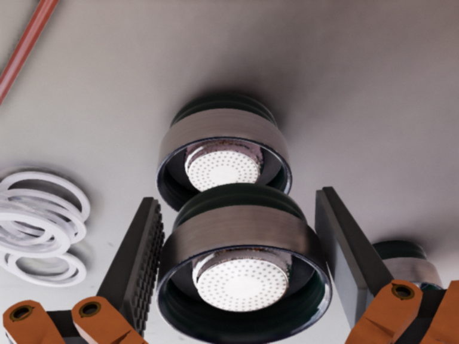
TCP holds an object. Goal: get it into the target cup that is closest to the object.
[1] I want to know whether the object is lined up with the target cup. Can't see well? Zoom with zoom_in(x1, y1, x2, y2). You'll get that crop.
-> zoom_in(100, 74, 370, 344)
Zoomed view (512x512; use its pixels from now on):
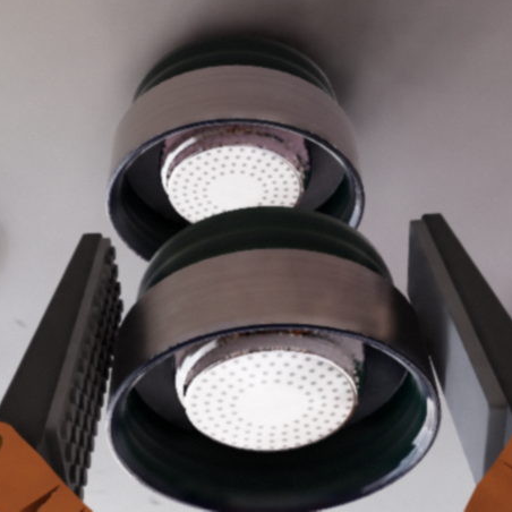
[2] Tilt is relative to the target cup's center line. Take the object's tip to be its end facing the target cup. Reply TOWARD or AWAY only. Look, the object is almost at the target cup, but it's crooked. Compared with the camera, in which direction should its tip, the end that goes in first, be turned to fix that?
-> TOWARD
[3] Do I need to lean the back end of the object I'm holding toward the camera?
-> No.
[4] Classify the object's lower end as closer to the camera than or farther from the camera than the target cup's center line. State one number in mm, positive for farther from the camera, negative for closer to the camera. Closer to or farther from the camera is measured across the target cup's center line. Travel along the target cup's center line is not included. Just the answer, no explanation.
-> -2
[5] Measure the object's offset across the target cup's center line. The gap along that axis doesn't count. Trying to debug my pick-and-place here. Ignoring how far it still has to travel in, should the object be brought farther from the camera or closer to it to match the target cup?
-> Farther
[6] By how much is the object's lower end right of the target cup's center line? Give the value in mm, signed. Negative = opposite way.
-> +7
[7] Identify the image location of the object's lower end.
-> [265, 297]
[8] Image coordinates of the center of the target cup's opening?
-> [235, 211]
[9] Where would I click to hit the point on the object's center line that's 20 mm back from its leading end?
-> [269, 365]
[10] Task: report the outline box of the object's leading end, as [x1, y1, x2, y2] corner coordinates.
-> [140, 204, 388, 373]
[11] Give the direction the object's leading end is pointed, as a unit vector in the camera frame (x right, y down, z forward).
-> [-0.03, -0.64, 0.77]
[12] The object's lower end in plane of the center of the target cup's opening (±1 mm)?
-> No
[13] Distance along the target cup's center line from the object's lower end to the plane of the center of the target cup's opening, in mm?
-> 28 mm
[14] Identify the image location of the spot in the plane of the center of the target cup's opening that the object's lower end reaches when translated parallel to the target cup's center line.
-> [261, 207]
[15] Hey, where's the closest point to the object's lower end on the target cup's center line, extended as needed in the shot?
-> [236, 301]
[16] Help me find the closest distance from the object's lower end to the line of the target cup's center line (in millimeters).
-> 7
